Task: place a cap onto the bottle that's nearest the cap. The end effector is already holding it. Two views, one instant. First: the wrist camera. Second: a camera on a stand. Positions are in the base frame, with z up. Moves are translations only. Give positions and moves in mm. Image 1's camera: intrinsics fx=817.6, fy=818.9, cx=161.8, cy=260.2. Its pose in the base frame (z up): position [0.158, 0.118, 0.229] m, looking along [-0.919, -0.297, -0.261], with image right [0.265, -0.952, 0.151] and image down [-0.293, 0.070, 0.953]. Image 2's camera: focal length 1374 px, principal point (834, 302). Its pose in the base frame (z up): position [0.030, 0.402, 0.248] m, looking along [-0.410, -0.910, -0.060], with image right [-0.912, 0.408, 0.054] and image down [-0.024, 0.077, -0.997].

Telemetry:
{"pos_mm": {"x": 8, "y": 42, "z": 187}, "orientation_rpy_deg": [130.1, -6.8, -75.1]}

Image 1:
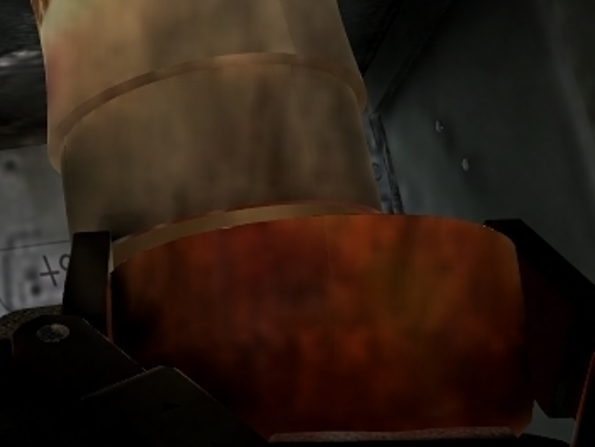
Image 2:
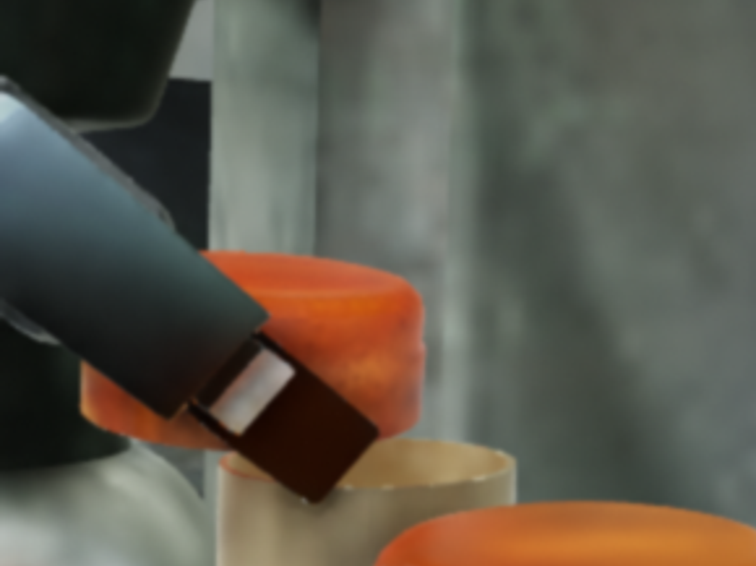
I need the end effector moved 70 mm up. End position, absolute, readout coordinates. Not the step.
{"x": 8, "y": 42, "z": 257}
